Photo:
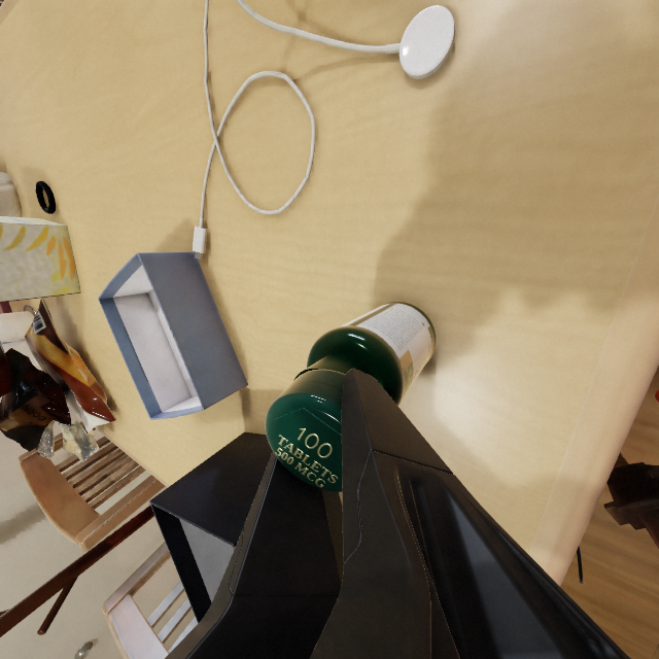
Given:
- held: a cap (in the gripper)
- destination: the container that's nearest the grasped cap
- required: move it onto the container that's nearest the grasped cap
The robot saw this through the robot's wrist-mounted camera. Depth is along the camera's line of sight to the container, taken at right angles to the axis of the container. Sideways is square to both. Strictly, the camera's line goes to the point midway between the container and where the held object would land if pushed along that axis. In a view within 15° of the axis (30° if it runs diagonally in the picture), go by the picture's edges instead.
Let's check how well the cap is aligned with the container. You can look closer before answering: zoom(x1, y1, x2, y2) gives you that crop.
zoom(290, 290, 470, 470)
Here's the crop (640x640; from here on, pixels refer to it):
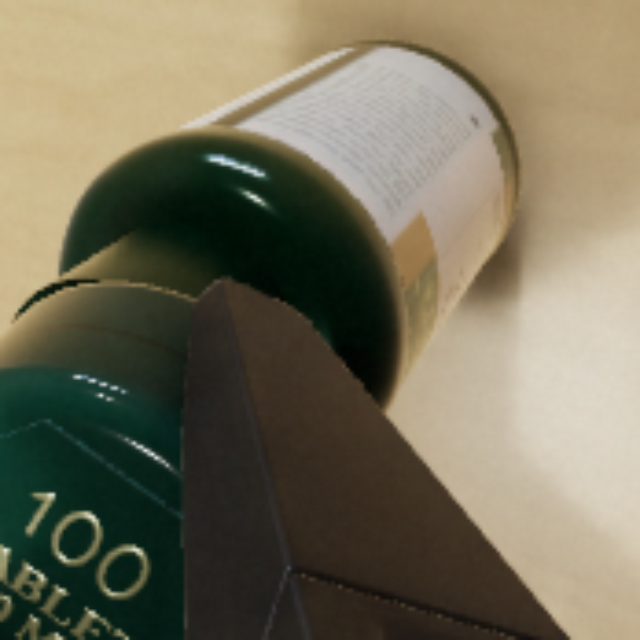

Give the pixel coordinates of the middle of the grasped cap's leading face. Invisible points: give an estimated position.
x=155, y=442

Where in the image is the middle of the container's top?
x=109, y=405

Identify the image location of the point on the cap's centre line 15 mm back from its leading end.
x=97, y=543

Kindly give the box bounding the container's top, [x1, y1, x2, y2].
[3, 279, 232, 529]

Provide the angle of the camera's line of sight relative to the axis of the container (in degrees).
45°

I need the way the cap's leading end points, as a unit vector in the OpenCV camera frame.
[0.38, -0.37, 0.85]

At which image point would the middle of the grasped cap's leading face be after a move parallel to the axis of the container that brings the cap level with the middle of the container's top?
x=175, y=422

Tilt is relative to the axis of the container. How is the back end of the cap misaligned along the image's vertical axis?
Tilted down

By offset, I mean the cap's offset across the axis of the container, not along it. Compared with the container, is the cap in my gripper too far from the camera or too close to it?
It's too close to the camera.

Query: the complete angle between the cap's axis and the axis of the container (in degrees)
11°
